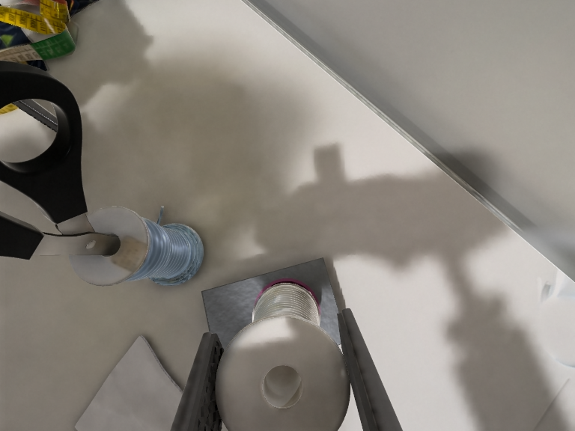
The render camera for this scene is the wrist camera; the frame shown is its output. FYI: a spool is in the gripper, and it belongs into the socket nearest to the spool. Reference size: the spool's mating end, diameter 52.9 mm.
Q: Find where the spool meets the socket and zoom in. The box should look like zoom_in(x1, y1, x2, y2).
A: zoom_in(190, 220, 390, 420)
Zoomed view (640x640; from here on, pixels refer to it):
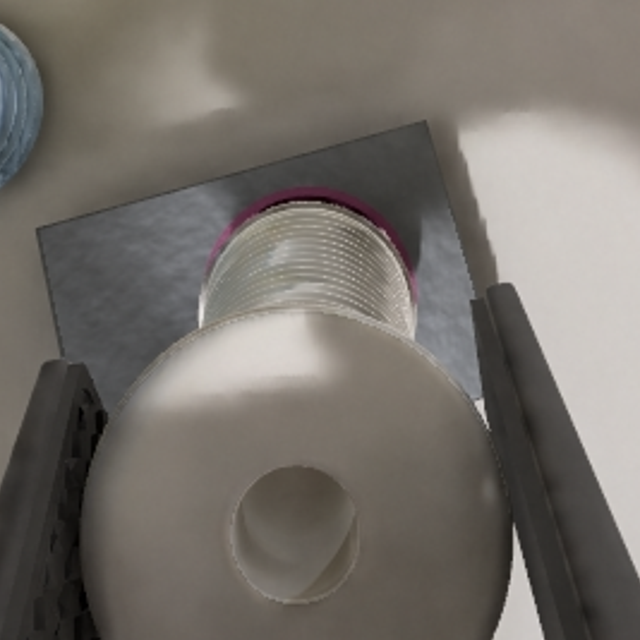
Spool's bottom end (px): (307, 312)
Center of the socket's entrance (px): (309, 297)
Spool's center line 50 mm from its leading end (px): (303, 382)
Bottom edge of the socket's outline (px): (309, 403)
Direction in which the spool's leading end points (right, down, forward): [0.01, 0.12, 0.99]
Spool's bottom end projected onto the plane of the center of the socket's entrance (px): (307, 294)
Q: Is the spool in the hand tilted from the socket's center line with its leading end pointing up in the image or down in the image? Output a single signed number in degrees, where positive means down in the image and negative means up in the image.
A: -5
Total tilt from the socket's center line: 5°
